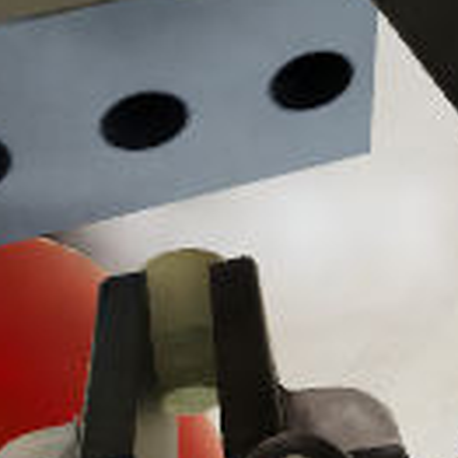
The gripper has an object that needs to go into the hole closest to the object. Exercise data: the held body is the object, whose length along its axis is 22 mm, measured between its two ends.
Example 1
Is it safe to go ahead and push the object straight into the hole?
No. Swing the object's back end 10.0° right and 2.7° farther from the camera, pivoting on its leading end. Shift the object 1 mm right and 3 mm farther from the camera. Then push it straight in.
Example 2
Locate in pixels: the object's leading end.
(184, 270)
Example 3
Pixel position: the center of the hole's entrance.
(144, 121)
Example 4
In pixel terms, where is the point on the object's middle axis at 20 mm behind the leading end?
(192, 389)
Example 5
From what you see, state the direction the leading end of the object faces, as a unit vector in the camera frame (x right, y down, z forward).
[-0.08, -0.72, 0.69]
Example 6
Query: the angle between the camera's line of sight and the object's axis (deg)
51.8°
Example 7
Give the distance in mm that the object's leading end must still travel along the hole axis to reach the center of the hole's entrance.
36 mm
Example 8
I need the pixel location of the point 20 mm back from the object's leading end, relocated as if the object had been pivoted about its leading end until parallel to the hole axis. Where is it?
(218, 386)
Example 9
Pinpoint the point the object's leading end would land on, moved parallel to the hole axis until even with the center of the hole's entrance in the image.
(137, 109)
